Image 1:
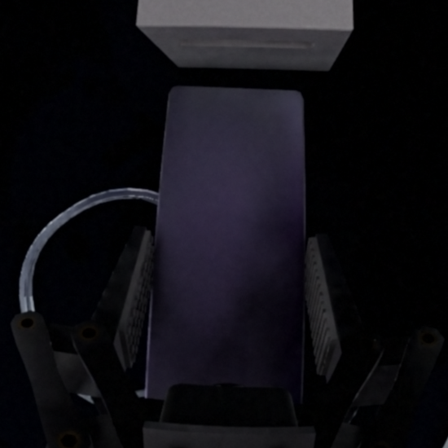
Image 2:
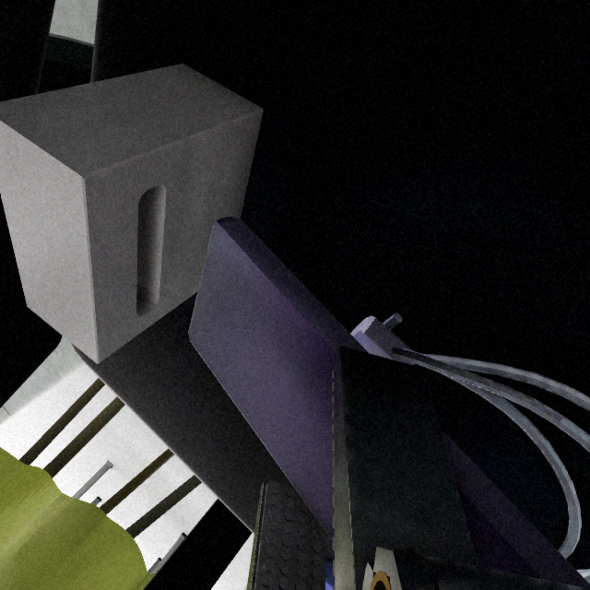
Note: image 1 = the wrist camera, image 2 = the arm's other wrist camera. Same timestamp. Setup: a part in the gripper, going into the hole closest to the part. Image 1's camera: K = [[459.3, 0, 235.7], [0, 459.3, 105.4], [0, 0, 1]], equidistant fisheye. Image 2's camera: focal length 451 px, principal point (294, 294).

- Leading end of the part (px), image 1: (236, 90)
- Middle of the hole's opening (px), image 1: (244, 43)
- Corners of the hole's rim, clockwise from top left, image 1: (173, 38), (315, 41), (313, 48), (179, 45)
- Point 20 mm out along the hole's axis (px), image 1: (242, 86)
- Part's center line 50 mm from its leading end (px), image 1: (232, 193)
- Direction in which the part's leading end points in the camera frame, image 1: [0.04, -0.90, 0.43]
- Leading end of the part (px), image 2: (208, 279)
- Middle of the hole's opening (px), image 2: (150, 257)
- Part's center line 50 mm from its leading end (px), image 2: (284, 372)
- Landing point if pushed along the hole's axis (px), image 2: (170, 252)
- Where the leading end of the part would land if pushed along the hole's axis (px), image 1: (238, 49)

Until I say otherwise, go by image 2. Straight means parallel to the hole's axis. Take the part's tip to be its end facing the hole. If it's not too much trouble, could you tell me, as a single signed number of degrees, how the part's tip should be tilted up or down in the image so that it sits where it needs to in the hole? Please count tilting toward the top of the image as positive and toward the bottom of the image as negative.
-13°

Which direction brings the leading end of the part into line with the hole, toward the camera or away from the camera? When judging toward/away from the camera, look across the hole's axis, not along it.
Toward

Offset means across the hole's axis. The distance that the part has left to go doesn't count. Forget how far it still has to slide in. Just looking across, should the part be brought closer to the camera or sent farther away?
closer

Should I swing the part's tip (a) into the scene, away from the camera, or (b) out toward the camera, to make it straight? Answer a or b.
b

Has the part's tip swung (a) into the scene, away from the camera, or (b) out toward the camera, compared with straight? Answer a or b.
a

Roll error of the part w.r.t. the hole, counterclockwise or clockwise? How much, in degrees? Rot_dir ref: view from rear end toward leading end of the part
Clockwise, 5°
